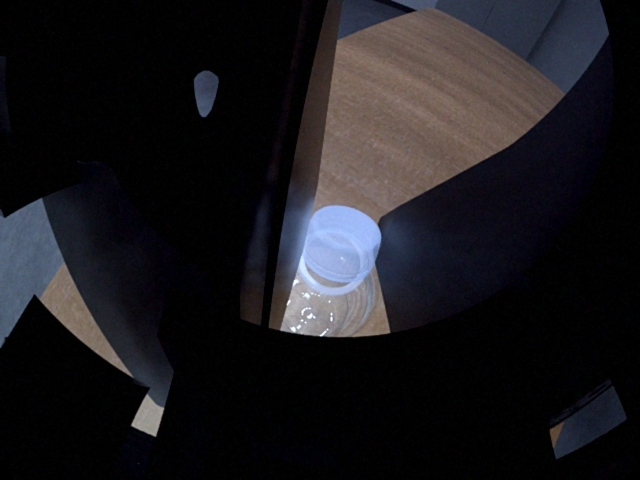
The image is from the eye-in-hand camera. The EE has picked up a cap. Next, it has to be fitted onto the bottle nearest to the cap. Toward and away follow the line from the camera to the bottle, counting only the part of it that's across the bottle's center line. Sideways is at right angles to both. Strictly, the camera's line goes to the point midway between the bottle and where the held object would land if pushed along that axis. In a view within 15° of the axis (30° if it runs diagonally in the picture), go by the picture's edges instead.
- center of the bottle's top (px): (333, 259)
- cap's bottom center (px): (337, 253)
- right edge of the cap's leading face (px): (372, 267)
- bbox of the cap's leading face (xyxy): [301, 229, 372, 282]
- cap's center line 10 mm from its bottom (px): (344, 233)
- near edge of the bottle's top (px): (318, 291)
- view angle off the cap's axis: 49°
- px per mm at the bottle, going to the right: 2.5
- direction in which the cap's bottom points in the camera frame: [-0.21, 0.74, 0.64]
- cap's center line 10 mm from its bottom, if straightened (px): (342, 243)
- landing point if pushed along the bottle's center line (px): (334, 260)
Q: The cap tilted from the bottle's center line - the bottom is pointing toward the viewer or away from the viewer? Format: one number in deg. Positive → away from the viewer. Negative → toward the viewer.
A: -26
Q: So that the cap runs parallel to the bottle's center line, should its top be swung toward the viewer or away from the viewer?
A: toward
